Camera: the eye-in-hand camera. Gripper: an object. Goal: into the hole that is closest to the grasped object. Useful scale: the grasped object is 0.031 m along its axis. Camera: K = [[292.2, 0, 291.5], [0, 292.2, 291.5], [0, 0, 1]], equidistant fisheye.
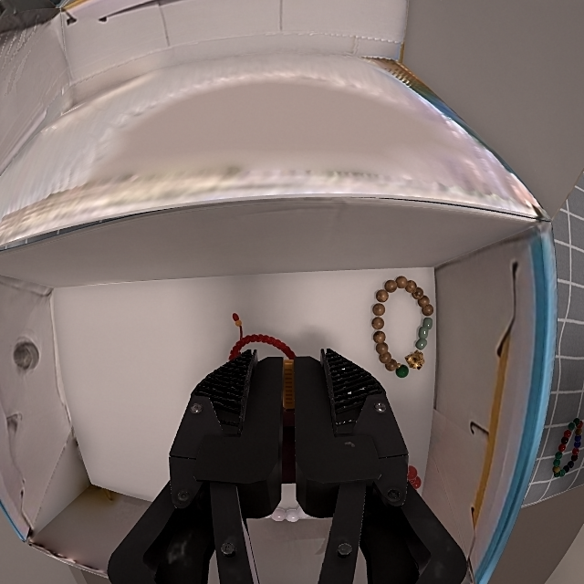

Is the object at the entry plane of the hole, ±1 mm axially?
Yes
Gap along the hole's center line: 1 mm

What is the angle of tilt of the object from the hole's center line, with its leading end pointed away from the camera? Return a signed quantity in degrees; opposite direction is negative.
12
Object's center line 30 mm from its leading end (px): (288, 360)
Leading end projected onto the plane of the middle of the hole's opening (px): (289, 408)
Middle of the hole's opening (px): (292, 409)
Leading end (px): (289, 407)
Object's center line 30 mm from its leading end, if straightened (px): (284, 357)

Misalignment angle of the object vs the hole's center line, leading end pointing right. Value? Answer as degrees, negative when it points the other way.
-4
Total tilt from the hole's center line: 13 deg
